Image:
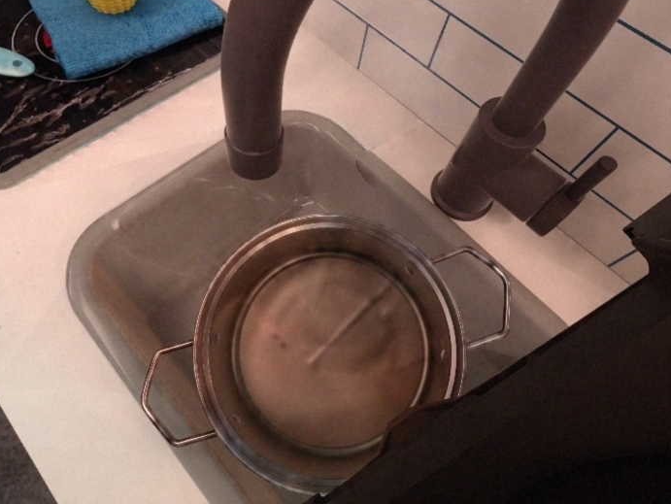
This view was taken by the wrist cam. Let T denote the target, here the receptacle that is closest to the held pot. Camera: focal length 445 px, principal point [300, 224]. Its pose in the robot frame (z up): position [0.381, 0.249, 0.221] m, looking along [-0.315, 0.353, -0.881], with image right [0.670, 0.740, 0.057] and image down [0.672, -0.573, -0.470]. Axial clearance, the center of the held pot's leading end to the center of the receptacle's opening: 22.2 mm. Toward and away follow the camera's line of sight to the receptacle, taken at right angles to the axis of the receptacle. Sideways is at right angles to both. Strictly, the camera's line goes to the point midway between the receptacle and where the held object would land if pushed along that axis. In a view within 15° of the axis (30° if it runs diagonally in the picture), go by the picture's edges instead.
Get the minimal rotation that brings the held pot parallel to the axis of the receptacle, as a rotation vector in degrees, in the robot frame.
[-13, 0, 0]

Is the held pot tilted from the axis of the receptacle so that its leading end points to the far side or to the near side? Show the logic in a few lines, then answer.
Leading end at [329, 347]
30 mm back along its center line: [325, 342]
If it were straight, that would be at [338, 329]
The difference has a component of 16.8 px to the near side
At about 2.65 px/mm, that's 16.8 / 2.65 = 6.3 mm
Its top leans asin(6.3 / 30) = 12° that way, so its leading end points to the far side
Final answer: Far side

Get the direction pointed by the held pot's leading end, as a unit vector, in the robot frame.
[-0.01, 0.23, -0.97]

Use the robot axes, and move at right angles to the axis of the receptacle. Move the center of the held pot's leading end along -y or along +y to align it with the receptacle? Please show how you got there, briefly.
Move right ≈ -6.4 mm, along [0.92, 0.39, 0.00]
Move to the far side ≈ 20.8 mm, along [-0.39, 0.92, 0.00]
y: -6.4 × 0.39 + 20.8 × 0.92 = 16.6 mm
Final answer: +y

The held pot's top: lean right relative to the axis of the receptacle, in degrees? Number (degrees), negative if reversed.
-5

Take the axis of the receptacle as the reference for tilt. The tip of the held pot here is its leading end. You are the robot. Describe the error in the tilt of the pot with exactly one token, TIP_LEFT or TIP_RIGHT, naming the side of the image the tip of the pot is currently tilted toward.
TIP_RIGHT

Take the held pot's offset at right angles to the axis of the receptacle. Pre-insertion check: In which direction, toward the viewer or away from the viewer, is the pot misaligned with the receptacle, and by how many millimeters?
Toward the viewer, 20.8 mm

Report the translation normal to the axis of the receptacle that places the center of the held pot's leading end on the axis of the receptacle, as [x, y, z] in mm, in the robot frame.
[-14.0, 16.7, 0.0]

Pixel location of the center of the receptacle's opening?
[328, 313]

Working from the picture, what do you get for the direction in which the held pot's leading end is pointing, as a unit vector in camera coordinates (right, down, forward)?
[0.11, 0.32, 0.94]

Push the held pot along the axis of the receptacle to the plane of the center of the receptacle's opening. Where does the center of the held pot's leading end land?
[323, 357]
